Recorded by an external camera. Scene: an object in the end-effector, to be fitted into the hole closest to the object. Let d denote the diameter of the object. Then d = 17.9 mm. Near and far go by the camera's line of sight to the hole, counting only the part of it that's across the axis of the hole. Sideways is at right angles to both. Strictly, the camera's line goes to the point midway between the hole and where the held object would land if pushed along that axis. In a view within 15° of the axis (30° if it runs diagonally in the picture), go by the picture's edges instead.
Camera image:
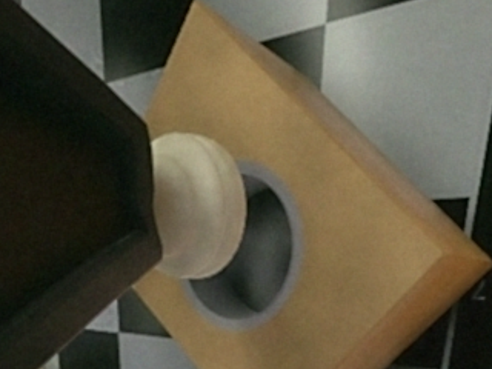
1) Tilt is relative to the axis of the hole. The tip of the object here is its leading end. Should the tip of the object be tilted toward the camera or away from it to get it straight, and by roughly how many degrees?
Away from the camera, 2°
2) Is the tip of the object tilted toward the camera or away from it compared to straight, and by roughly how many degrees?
Toward the camera, 2°
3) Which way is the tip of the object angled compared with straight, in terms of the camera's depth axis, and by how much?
Toward the camera, 2°
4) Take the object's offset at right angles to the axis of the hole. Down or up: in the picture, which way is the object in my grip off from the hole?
up
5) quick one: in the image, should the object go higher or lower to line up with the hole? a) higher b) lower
b
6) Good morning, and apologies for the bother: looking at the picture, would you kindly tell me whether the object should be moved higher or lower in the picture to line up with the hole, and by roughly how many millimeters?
Lower, by 5 mm
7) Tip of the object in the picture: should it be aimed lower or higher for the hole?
lower
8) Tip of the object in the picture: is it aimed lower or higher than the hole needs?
higher
